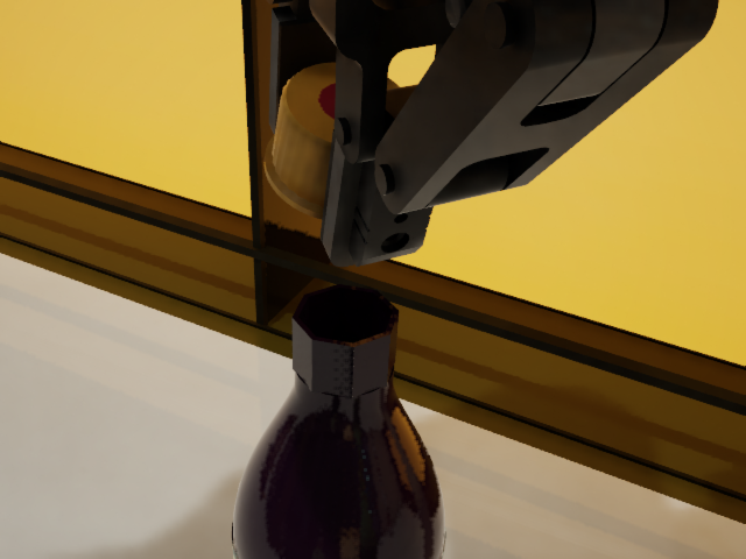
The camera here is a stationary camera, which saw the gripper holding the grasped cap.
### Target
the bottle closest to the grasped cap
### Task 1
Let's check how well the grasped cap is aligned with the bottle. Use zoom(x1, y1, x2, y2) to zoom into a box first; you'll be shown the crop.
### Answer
zoom(70, 40, 440, 410)
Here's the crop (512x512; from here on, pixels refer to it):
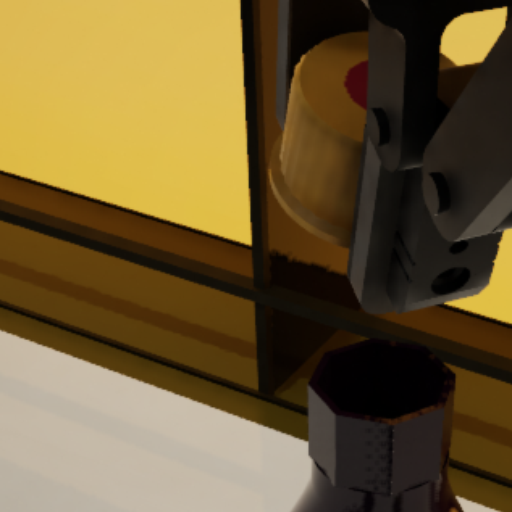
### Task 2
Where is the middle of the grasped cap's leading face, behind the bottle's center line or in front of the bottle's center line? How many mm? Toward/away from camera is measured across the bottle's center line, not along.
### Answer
behind, 11 mm
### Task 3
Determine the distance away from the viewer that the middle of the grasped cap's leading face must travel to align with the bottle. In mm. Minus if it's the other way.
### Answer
-11
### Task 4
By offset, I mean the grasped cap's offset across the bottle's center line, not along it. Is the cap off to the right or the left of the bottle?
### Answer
It's off to the left.
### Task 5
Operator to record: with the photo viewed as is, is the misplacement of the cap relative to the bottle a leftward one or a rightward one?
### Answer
Leftward
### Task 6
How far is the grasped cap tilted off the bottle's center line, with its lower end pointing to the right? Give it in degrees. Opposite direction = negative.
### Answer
-9
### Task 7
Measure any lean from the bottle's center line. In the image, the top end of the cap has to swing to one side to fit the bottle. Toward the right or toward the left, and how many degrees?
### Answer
Toward the left, 9°
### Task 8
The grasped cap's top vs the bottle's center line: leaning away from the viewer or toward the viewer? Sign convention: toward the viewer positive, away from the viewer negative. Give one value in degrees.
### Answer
17
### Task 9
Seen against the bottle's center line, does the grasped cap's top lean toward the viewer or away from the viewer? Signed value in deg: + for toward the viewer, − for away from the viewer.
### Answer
17
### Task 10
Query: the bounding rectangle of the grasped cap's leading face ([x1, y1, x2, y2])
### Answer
[269, 114, 462, 253]
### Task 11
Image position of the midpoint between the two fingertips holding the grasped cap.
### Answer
(378, 180)
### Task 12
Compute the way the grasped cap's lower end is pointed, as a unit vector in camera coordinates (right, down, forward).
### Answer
[-0.21, 0.62, 0.76]
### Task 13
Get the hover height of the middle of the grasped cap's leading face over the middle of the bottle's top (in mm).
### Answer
33 mm
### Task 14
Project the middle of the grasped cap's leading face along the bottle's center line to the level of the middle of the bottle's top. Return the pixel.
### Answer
(364, 342)
